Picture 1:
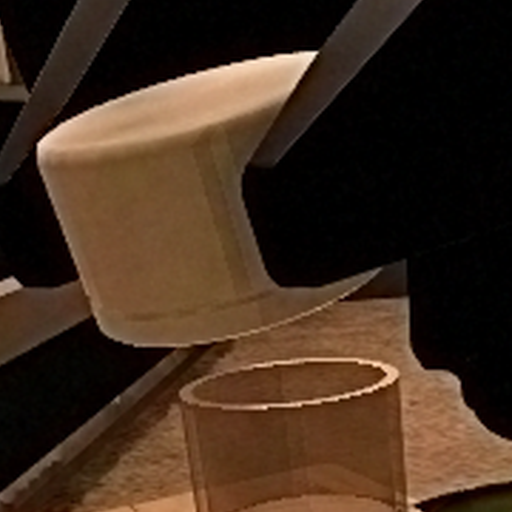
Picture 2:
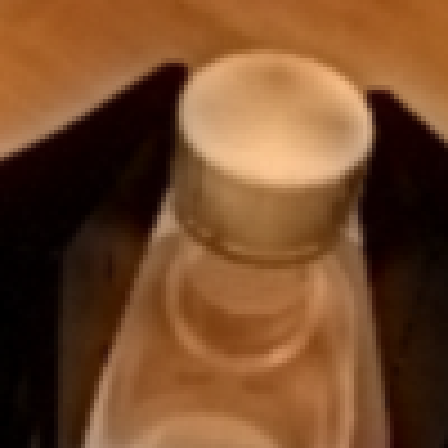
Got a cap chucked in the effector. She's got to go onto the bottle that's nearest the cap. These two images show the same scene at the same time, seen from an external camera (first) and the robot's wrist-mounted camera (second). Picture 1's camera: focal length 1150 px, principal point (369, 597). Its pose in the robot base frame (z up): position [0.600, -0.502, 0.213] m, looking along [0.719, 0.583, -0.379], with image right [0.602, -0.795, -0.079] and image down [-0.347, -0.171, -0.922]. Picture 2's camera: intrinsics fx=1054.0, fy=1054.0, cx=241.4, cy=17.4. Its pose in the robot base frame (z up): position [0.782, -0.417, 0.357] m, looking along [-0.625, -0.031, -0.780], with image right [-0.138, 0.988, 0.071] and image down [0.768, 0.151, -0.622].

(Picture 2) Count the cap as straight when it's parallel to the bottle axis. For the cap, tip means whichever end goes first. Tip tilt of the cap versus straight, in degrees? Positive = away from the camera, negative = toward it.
-14°
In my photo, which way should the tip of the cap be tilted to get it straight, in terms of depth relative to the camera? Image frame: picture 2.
Away from the camera
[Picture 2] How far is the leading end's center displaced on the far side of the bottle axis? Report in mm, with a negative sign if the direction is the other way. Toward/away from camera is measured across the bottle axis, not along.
5
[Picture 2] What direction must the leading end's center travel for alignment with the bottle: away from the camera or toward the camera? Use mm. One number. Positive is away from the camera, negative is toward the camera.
-5
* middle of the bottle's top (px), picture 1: (289, 381)
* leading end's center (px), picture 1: (246, 283)
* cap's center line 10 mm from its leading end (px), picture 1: (218, 189)
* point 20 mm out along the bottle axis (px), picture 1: (269, 194)
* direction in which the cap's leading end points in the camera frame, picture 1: [0.23, 0.81, 0.54]
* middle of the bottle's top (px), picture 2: (250, 248)
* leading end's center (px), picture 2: (262, 194)
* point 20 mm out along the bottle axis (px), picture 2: (260, 192)
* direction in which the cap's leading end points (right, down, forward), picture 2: [-0.10, 0.79, 0.60]
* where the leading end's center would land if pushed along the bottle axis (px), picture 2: (257, 225)
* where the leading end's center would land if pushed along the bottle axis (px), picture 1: (258, 389)
